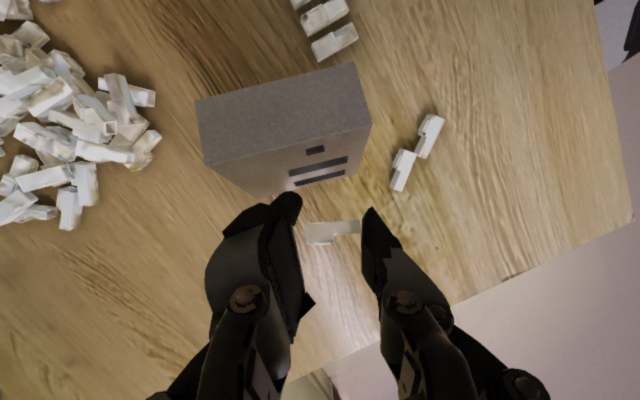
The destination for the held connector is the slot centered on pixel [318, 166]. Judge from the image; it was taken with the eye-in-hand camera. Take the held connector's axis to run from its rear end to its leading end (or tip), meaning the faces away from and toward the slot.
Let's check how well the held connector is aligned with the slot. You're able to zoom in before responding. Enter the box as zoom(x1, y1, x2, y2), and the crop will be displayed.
zoom(240, 110, 380, 250)
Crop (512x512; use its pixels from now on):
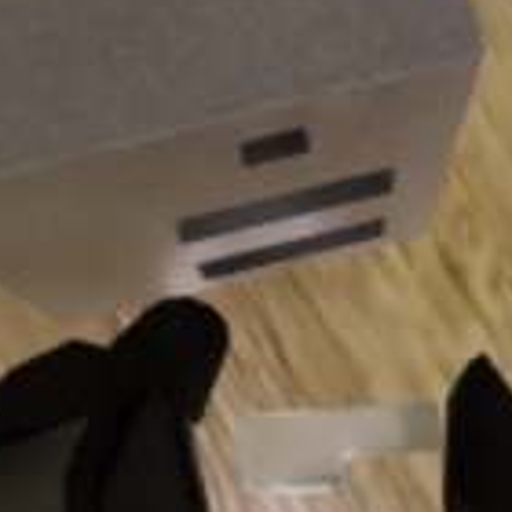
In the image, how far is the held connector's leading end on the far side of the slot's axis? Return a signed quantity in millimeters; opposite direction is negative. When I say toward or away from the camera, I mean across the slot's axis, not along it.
15.3
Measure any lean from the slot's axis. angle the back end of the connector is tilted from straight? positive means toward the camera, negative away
-9°
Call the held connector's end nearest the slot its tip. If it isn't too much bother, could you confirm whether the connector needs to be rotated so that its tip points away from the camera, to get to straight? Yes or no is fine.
Yes
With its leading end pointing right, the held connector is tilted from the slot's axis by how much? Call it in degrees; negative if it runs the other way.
9
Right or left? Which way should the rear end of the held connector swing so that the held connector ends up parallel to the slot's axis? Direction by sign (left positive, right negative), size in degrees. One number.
-9
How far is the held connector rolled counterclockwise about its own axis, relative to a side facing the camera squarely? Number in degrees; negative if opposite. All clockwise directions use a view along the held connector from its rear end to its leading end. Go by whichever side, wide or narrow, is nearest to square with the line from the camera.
0
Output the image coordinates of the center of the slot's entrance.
(285, 207)
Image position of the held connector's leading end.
(335, 408)
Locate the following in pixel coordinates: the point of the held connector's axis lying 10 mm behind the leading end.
(342, 485)
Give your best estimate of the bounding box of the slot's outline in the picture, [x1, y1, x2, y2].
[170, 166, 396, 245]
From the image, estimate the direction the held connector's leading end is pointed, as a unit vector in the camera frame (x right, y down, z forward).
[-0.09, -1.00, 0.02]
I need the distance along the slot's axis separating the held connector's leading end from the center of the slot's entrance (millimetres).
23.3 mm
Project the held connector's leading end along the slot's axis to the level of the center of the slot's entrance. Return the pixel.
(292, 240)
